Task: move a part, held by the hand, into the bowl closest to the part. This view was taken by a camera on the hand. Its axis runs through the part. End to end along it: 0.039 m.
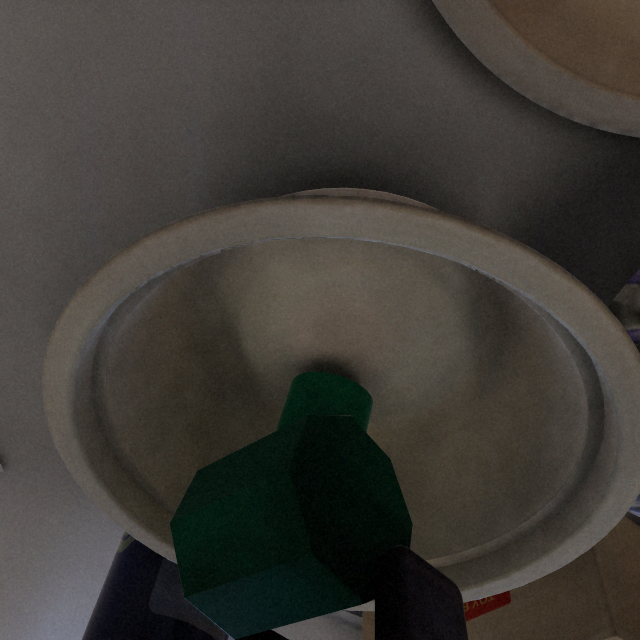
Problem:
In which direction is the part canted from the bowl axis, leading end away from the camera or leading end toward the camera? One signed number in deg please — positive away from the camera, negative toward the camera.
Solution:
5
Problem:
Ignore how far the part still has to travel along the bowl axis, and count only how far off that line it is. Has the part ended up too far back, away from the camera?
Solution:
No
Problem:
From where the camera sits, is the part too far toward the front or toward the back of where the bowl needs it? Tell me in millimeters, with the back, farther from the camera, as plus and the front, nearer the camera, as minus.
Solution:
-3.9 mm
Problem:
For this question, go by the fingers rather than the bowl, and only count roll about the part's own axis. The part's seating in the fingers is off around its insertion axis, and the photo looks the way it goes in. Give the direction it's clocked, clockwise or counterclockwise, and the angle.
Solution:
clockwise, 6°
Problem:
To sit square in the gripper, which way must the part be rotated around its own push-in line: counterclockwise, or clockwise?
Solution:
It must be rotated counterclockwise, by 6 degrees.
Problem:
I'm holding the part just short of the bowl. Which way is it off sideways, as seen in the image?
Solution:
Left.
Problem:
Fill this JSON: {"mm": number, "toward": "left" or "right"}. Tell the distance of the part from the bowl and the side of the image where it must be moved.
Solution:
{"mm": 5.6, "toward": "right"}
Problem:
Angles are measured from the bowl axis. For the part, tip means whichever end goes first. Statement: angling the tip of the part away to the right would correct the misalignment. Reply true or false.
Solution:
false
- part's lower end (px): (313,462)
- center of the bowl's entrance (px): (334,465)
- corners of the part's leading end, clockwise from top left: (237,463), (347,410), (394,462), (283,507)
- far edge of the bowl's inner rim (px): (316,594)
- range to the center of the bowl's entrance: 16.4 cm
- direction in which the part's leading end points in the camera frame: [0.22, -0.53, 0.82]
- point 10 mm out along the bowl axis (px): (331,497)
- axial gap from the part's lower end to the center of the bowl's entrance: 3.0 mm
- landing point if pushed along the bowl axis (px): (314,453)
